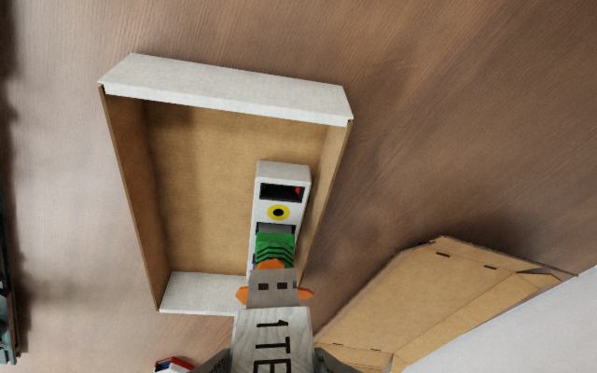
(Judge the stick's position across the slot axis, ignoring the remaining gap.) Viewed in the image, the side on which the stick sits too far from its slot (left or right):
Left
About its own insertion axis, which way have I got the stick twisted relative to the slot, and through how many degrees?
Counterclockwise, through 8 degrees.
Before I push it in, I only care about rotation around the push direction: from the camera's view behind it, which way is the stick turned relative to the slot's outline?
Counterclockwise
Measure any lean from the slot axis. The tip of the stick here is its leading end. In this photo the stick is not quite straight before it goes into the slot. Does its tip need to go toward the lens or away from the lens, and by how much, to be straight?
Toward the lens, 12°
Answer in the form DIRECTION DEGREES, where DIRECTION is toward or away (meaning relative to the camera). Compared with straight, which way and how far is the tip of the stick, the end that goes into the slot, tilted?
away 12
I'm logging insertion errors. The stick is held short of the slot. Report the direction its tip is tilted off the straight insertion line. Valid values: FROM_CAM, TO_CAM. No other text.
FROM_CAM
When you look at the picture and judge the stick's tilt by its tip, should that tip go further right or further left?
The tip should go further right.
